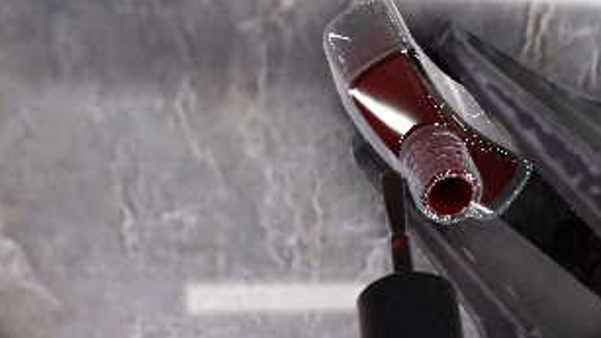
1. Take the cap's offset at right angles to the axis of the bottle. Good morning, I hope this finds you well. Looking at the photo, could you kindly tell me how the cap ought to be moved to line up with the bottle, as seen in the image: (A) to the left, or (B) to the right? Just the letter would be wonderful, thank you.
B
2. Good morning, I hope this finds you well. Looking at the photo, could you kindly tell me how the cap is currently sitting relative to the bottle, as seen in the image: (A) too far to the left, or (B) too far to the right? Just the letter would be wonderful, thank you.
A
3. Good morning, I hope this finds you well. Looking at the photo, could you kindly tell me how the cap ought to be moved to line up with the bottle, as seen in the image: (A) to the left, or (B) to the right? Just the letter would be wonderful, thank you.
B
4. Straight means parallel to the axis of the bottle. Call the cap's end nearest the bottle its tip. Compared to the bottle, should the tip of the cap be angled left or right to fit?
Left.
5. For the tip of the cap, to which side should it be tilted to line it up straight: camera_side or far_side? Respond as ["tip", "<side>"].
["tip", "far_side"]
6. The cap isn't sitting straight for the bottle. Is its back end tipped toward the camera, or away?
Away
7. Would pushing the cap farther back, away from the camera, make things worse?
No
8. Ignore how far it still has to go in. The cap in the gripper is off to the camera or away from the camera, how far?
To the camera, 9 mm.
